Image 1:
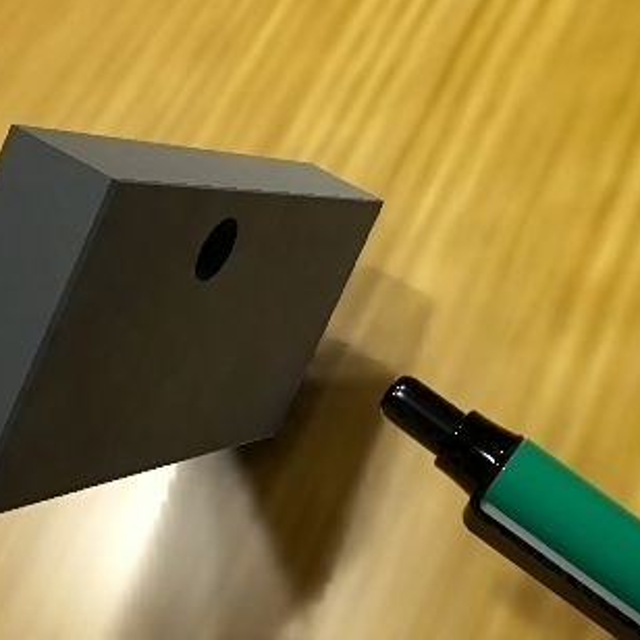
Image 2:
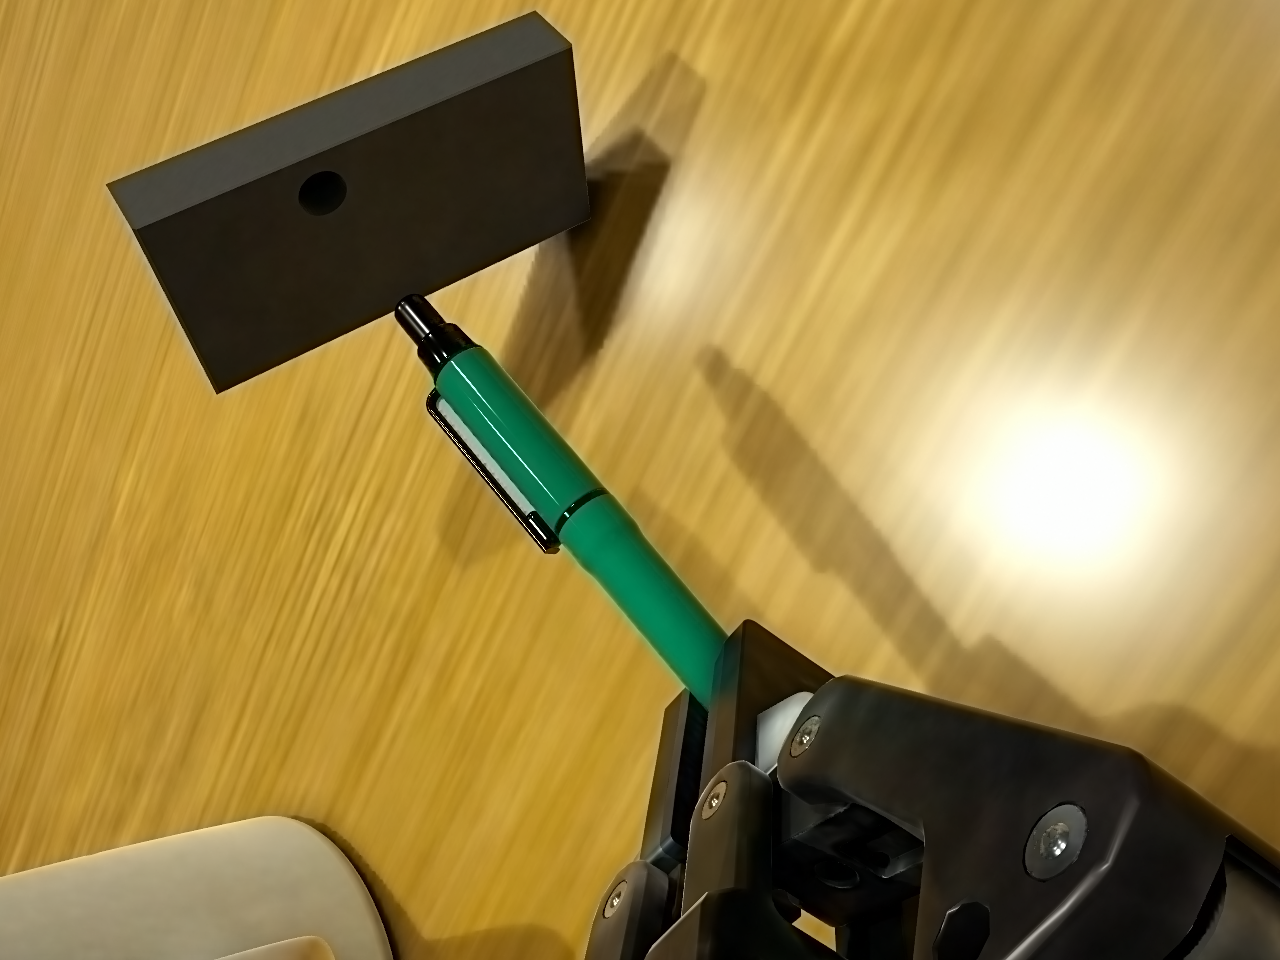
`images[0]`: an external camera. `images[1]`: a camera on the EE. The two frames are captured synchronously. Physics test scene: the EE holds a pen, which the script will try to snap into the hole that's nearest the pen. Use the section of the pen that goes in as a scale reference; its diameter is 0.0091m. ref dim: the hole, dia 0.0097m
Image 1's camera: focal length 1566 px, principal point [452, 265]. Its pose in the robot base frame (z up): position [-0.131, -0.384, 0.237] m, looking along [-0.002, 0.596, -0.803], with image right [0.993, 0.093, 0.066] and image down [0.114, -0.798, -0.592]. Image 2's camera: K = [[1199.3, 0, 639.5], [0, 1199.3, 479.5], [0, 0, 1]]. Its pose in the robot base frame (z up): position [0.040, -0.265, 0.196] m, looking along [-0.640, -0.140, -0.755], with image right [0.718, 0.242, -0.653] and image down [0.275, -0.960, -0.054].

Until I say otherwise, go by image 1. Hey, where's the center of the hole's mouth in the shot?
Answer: [216, 249]
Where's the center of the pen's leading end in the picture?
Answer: [389, 389]
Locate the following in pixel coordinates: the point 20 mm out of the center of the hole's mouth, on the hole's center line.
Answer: [340, 317]
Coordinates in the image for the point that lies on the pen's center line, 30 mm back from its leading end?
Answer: [575, 526]
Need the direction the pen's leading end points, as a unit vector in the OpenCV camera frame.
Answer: [-0.81, -0.57, 0.15]
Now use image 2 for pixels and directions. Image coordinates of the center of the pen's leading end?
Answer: [406, 303]
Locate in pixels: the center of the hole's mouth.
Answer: [322, 193]
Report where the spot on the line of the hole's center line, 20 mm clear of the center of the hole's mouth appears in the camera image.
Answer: [367, 252]
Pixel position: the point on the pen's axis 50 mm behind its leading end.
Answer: [569, 498]
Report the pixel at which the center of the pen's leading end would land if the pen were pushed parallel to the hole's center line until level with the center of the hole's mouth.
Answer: [338, 214]
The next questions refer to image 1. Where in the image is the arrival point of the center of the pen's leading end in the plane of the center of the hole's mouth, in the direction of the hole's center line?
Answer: [204, 288]
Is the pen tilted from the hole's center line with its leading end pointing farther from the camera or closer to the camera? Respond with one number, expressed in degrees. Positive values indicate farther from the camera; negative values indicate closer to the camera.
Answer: -6.9
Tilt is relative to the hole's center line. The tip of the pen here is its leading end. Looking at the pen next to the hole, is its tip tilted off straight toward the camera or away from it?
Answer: Its tip is tilted off toward the camera.
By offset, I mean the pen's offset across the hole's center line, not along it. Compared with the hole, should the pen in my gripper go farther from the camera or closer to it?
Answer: It should go closer to the camera.
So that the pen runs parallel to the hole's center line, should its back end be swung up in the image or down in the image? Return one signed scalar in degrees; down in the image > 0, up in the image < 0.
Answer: -7.3
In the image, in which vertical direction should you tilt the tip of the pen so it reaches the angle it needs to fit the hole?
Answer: Down
